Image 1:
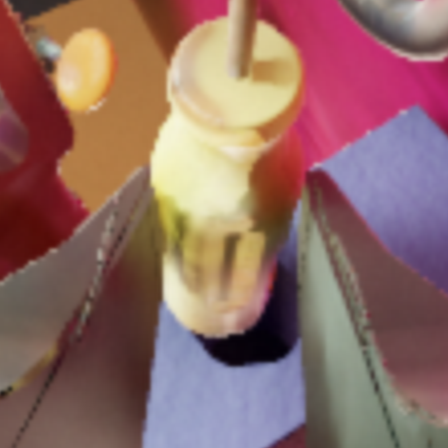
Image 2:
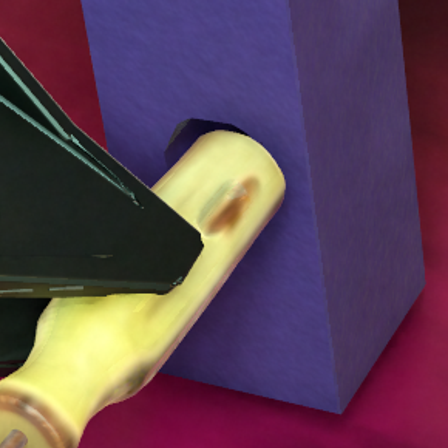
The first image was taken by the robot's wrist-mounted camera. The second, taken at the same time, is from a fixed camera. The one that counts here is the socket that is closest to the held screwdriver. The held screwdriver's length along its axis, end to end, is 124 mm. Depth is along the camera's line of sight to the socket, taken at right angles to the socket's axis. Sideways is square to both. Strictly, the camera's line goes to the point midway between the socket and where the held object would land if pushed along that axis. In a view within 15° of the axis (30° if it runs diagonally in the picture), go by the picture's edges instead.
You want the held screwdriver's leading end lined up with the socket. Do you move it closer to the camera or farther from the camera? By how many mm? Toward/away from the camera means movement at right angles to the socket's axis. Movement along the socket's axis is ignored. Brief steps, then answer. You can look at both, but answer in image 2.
Image 2: leading end at (243, 168), socket at (220, 169)
Image 1: leading end at (216, 290), socket at (247, 310)
Let g be the gap along the axis, d the offset away from image 2's camera, and s the offset to the right in image 2
s ≈ 2.8 mm
In image 2 it looks -2.4 mm out along the axis: 0.72 g + 0.69 d = -2.4
In image 1 it looks -4.9 mm across the axis (right is positive): 1.0 d + 0.07 s = -4.9
Solving: g = 1.6 mm, d = -5.1 mm
So: 5.1 mm farther
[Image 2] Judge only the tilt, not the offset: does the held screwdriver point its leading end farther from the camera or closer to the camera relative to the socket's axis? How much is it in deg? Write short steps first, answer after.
If it were straight, the held screwdriver would be seen about 46° from end-on
It's seen about 51° from end-on
Its tail end leans 51 - 46 = 5° farther from the camera, so its leading end points closer to the camera
So: 5° closer
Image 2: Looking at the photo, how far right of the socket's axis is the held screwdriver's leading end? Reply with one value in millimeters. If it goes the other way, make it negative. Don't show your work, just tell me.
2.8
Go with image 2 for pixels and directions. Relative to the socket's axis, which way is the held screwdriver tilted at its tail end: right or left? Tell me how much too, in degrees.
2° left
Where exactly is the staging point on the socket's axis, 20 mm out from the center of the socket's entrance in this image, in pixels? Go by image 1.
(244, 258)
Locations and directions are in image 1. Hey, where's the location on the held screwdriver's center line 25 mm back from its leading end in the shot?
(222, 227)
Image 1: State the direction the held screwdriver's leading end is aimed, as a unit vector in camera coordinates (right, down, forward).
[-0.09, 0.54, 0.83]
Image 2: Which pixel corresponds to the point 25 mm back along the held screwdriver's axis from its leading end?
(164, 263)
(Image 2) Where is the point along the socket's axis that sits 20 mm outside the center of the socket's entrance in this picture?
(165, 241)
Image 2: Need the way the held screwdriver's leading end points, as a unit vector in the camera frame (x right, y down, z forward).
[0.48, -0.62, 0.62]
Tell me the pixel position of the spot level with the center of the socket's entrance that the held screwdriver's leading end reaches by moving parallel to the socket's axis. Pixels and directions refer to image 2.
(247, 162)
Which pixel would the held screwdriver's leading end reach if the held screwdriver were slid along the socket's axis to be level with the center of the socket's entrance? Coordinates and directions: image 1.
(217, 294)
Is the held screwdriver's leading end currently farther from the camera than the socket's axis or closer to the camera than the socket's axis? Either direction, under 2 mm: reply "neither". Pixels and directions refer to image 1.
Farther
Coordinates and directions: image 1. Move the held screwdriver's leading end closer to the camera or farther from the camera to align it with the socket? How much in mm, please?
3.4 mm closer
